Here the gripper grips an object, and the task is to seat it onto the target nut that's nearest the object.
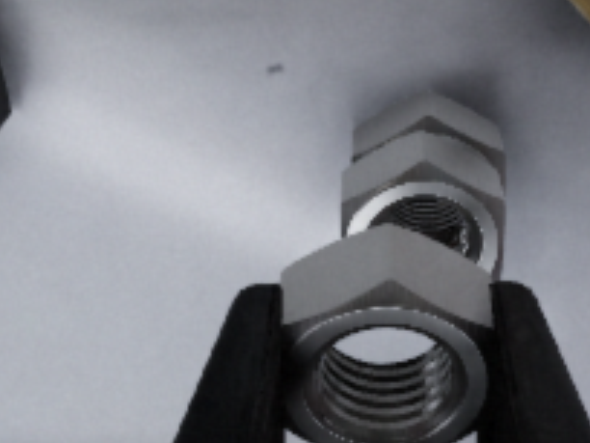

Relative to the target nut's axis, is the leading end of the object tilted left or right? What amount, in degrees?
Right, 1°
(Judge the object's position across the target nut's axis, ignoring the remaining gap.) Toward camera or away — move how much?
8.7 mm away from the camera.
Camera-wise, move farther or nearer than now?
Farther
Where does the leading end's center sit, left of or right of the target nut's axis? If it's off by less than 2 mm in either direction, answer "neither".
Left
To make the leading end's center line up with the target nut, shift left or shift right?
Right
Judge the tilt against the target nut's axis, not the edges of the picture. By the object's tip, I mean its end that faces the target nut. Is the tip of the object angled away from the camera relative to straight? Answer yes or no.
no
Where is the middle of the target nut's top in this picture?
(421, 247)
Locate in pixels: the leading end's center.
(384, 310)
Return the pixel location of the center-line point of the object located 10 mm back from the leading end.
(385, 373)
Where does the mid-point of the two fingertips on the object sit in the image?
(384, 328)
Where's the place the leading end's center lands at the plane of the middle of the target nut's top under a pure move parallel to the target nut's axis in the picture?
(380, 196)
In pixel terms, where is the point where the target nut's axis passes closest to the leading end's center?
(432, 367)
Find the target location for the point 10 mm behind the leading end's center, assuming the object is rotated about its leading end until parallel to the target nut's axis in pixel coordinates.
(385, 365)
